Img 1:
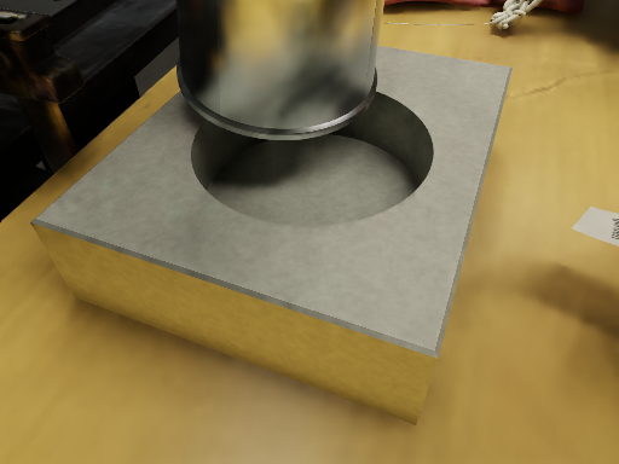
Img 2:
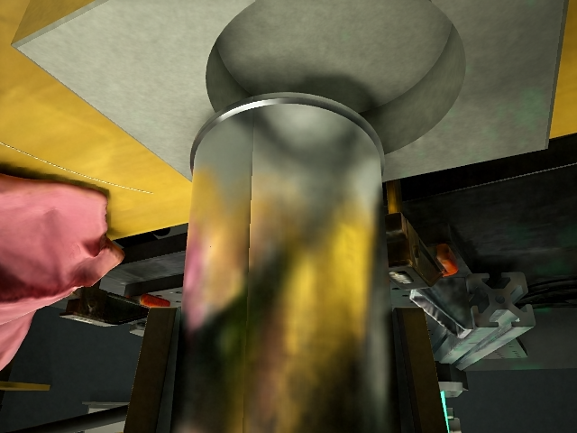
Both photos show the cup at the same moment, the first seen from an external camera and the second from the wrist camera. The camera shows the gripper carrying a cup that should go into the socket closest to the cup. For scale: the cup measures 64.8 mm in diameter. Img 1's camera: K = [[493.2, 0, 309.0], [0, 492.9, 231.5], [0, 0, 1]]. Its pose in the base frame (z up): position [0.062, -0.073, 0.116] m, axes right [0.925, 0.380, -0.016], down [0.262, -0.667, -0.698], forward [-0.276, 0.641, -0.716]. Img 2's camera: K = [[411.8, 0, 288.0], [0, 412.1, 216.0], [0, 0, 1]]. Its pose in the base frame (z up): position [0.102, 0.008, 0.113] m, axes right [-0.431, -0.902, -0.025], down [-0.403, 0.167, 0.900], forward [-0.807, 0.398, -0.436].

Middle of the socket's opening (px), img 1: (311, 141)
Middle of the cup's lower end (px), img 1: (278, 71)
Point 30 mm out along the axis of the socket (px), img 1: (310, 41)
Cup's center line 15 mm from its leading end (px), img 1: (280, 29)
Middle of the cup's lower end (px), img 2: (287, 170)
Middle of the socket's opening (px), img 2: (331, 96)
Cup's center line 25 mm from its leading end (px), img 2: (286, 231)
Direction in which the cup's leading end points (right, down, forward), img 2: [0.01, -0.82, 0.58]
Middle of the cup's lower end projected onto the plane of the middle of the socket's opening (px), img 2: (287, 155)
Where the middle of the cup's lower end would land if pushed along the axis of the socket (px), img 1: (279, 88)
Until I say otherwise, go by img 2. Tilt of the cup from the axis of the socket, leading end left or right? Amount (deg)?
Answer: 1° left
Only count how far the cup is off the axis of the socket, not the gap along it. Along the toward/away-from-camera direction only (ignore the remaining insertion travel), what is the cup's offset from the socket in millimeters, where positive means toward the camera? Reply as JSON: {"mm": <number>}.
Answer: {"mm": -29.3}
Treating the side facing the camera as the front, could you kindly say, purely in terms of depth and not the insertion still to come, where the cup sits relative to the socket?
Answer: Behind it
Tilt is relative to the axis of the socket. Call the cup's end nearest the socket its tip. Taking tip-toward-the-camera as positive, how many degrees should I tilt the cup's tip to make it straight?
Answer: 9 degrees
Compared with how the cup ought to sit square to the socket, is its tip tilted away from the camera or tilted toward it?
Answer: Away from the camera
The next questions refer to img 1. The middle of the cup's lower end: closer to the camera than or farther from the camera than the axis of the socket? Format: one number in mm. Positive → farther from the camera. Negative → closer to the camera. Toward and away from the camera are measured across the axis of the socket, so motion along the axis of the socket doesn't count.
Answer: 30.9
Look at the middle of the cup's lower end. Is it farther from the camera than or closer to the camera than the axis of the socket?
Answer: Farther
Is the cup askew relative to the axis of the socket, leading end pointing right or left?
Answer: Left
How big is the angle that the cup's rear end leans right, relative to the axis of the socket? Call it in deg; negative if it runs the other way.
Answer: 5
